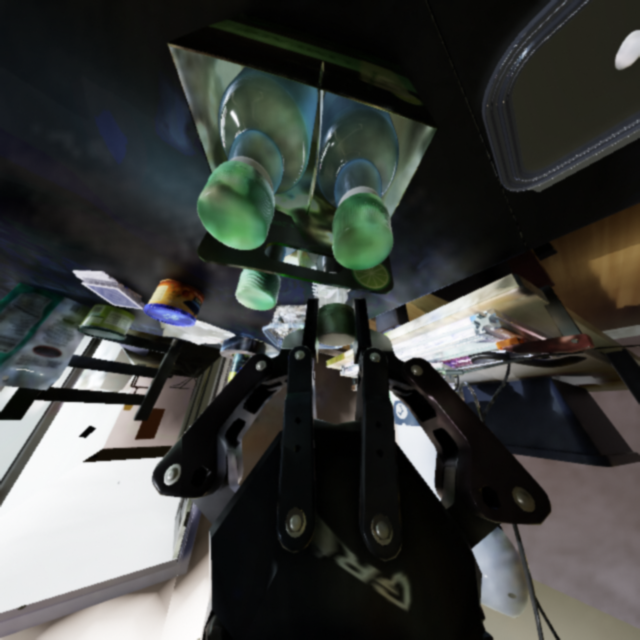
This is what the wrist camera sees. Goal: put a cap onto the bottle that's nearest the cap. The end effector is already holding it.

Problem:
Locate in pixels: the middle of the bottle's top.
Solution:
(330, 310)

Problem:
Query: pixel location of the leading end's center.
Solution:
(336, 312)

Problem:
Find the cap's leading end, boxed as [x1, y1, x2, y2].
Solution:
[317, 302, 354, 321]

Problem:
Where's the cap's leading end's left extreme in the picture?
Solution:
(317, 312)

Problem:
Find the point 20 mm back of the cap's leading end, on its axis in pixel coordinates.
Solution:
(336, 340)

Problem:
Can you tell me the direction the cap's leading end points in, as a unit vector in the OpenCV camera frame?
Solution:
[0.05, -0.89, 0.46]

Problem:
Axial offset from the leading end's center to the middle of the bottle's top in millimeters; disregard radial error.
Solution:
3.0 mm

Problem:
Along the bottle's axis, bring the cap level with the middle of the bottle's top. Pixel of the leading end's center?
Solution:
(336, 308)

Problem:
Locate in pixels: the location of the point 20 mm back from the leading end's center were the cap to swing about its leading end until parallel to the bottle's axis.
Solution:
(336, 340)

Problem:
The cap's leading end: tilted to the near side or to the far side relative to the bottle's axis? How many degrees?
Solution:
near side, 0.4°

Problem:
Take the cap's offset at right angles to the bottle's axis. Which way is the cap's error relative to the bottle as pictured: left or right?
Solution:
Right

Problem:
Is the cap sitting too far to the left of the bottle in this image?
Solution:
No
